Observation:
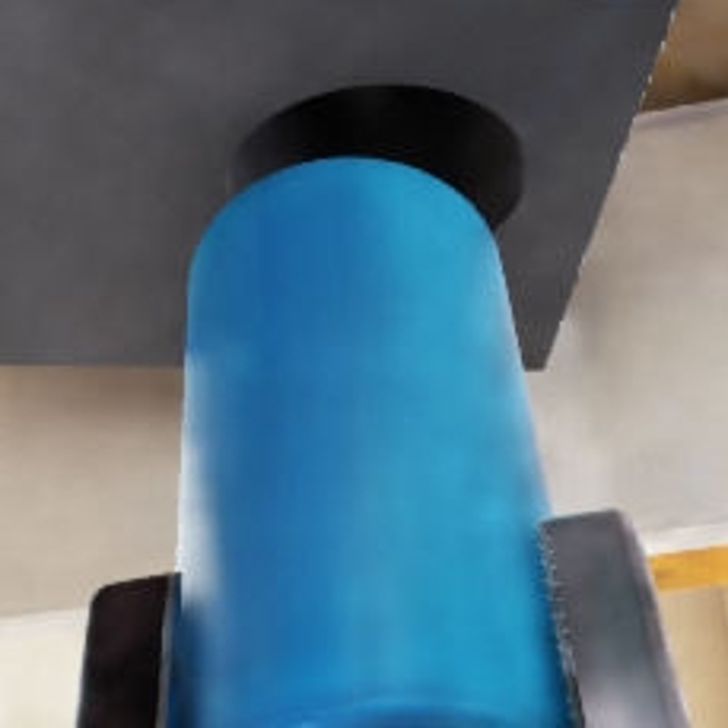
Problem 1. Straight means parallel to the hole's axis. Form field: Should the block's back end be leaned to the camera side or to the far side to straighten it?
The back end should be leaned 18° to the far side.
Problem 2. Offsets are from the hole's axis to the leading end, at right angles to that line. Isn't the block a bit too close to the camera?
Yes
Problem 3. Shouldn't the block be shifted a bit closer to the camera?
No
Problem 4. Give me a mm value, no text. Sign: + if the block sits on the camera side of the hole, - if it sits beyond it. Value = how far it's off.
1.9
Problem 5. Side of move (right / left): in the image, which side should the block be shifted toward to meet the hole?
Right
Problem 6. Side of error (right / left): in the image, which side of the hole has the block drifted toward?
Left
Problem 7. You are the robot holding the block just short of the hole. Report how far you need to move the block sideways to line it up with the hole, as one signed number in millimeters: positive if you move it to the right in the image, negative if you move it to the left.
+3.8 mm
